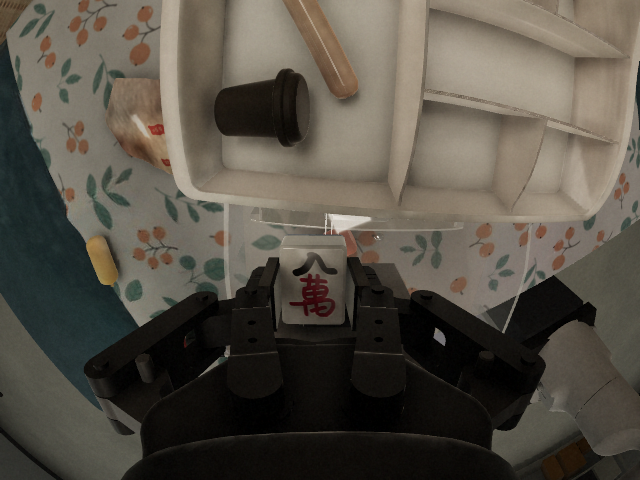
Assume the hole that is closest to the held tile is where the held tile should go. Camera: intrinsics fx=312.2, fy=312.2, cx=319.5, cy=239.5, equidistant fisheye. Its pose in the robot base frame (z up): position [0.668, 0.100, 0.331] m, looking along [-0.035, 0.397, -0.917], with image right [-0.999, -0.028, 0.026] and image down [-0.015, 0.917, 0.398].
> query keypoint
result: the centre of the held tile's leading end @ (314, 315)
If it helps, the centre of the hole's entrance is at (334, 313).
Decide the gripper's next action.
Tilt the held tile's rear end 7 degrees closer to the camera, pivoting on its leading end. Turn it 2 degrees counterclockwise, as seen from its rear end. Shift the held tile 11.3 mm right and 5.5 mm farther from the camera. Then guide it straight in.

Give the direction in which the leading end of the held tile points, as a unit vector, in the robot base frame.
[-0.02, 0.99, 0.13]

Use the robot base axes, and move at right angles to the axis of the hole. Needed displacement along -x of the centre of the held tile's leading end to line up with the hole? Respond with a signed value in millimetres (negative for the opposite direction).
11.7

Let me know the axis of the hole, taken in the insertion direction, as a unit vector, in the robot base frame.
[0.00, 1.00, 0.00]

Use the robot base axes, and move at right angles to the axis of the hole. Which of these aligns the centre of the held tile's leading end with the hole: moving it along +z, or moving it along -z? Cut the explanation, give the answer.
-z

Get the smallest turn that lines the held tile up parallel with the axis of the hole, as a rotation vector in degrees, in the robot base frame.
[-7, 0, -1]

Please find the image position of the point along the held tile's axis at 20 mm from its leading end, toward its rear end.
(313, 281)

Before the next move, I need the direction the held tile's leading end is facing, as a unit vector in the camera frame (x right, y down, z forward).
[0.00, 0.96, 0.28]

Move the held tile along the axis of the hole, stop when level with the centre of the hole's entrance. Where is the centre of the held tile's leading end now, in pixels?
(313, 318)

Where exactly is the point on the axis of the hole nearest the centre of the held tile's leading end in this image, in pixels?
(334, 310)
